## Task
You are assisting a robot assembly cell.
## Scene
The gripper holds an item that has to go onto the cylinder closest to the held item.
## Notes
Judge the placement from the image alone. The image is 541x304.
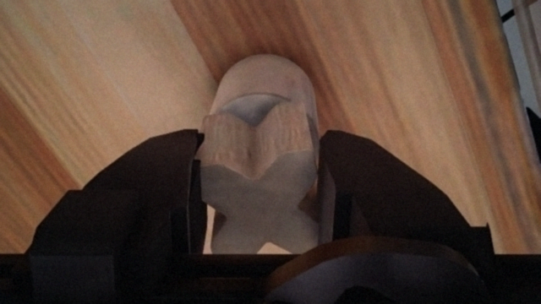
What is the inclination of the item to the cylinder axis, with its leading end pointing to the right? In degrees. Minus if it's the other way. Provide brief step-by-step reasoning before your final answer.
Leading end at (261, 154)
20 mm back along its center line: (261, 200)
If it were straight, that would be at (256, 201)
The difference has a component of 5.5 px to the right
At about 4.87 px/mm, that's 5.5 / 4.87 = 1.1 mm
Its back end leans asin(1.1 / 20) = 3° that way, so its leading end points to the left
Answer: -3
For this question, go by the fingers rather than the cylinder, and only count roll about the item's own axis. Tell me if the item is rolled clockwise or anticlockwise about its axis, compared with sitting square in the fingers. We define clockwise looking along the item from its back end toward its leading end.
Anticlockwise
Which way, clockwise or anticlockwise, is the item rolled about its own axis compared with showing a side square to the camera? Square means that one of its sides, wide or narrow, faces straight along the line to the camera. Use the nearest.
Anticlockwise
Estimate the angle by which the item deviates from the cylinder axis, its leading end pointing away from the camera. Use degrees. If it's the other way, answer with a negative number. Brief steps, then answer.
Leading end at (261, 154)
20 mm back along its center line: (261, 200)
If it were straight, that would be at (256, 201)
The difference has a component of 1.4 px nearer to the camera
At about 4.04 px/mm, that's 1.4 / 4.04 = 0.3 mm
Its back end leans asin(0.3 / 20) = 1° that way, so its leading end points further from the camera
Answer: 1
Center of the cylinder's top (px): (261, 147)
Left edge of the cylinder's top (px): (202, 141)
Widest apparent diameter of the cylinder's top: 118 px
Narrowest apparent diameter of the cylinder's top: 103 px
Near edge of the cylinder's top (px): (266, 92)
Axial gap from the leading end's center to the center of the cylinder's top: 3.5 mm
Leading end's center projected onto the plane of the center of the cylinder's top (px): (261, 147)
